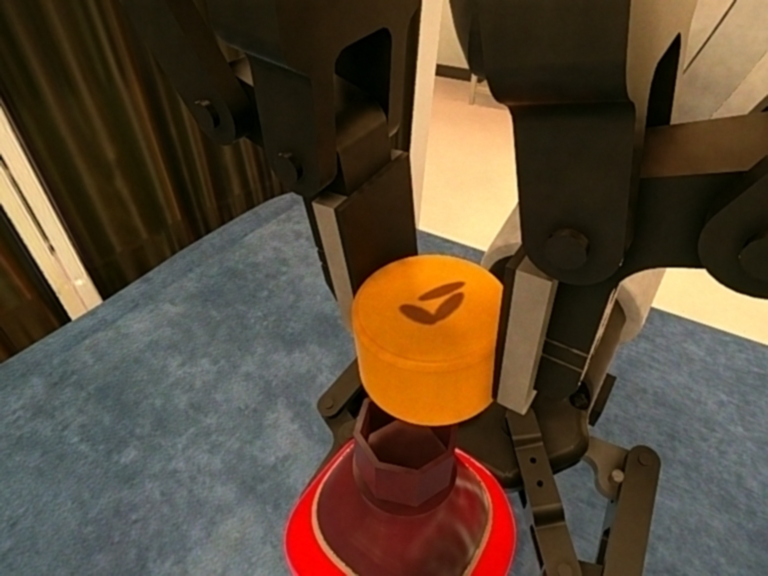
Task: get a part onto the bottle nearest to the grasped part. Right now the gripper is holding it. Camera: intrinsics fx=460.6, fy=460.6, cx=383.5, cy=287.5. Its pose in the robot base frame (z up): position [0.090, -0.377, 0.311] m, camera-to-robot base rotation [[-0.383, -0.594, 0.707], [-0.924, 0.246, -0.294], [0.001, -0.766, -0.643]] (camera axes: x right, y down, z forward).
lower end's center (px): [431, 362]
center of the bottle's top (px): [407, 425]
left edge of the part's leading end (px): [360, 358]
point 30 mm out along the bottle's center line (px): [412, 335]
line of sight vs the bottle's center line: 33°
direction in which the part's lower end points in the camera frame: [0.07, 0.73, 0.68]
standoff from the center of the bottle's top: 18.7 mm
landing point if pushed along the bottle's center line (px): [425, 414]
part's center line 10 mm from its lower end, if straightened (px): [434, 328]
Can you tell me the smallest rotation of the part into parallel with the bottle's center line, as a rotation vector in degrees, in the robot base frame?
[5, 1, 0]
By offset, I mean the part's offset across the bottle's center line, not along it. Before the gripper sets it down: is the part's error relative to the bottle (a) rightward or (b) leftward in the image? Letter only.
a
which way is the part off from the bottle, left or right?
right
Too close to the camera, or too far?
Too far.
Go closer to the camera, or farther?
Closer.
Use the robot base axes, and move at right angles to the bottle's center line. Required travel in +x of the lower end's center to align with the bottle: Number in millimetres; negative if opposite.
-1.0
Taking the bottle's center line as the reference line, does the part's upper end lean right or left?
left
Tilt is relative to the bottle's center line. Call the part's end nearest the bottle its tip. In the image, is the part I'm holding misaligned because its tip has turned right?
Yes
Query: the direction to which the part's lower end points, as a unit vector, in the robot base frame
[0.01, -0.09, -1.00]
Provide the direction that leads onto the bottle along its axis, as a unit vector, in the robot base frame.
[0.00, 0.00, -1.00]
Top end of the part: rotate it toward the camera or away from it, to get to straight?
Away
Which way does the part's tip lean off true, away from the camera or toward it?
Away
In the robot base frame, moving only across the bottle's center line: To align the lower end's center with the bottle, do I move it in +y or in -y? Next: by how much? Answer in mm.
5.4 mm +y
